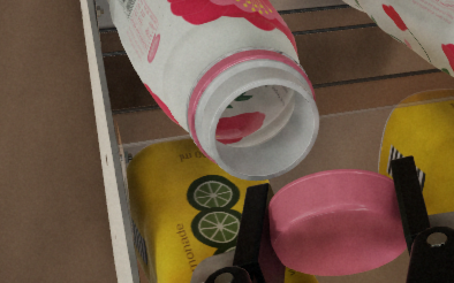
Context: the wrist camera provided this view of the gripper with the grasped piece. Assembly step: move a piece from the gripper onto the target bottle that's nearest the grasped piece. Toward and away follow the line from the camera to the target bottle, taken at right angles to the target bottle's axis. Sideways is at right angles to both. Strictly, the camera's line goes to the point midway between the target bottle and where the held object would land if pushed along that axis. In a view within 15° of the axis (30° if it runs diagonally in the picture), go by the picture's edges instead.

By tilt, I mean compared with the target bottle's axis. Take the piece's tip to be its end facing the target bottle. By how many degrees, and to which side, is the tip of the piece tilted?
23° to the right

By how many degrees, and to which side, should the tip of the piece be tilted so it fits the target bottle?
23° to the left

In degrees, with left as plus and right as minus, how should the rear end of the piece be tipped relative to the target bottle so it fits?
-23°

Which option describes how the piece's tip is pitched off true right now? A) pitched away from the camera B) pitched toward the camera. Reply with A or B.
B

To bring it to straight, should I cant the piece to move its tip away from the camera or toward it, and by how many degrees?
Tip away from the camera, 14°

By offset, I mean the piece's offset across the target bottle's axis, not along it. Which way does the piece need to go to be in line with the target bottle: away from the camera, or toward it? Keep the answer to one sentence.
It needs to go toward the camera.

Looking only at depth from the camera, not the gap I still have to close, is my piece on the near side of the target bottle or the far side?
It's on the far side.

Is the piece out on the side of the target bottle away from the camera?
Yes

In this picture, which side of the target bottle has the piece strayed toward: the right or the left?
It has strayed toward the right.

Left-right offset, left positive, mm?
-5 mm

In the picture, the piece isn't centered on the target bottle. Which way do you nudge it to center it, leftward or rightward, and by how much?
Leftward, 5 mm
